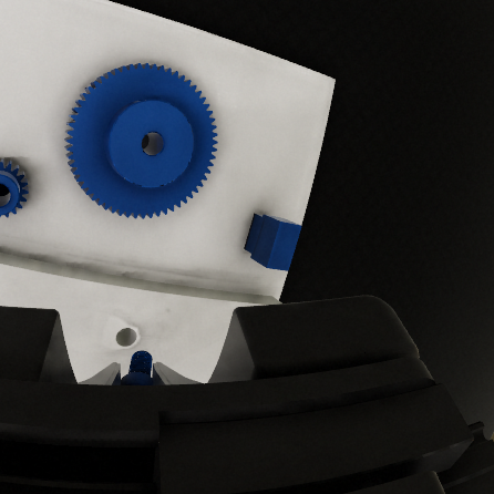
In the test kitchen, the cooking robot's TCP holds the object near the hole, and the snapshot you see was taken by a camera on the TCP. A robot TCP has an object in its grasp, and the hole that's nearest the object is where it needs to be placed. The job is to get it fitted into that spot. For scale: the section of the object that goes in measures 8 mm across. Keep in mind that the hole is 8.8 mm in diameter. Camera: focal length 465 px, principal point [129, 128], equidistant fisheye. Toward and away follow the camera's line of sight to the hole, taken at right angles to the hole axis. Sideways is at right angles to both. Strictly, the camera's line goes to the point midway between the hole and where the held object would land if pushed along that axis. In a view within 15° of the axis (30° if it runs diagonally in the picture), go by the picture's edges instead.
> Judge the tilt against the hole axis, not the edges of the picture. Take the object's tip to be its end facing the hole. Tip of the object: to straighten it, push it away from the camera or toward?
Toward

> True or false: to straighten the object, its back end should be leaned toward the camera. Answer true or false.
false

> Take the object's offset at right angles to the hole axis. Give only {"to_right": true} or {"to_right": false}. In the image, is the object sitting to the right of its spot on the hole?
{"to_right": true}

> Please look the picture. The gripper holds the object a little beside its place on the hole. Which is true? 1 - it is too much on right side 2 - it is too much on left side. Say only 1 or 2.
1

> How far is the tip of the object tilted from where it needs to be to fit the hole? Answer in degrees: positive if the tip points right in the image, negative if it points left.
+17°

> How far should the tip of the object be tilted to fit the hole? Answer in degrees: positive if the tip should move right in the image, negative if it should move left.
-17°
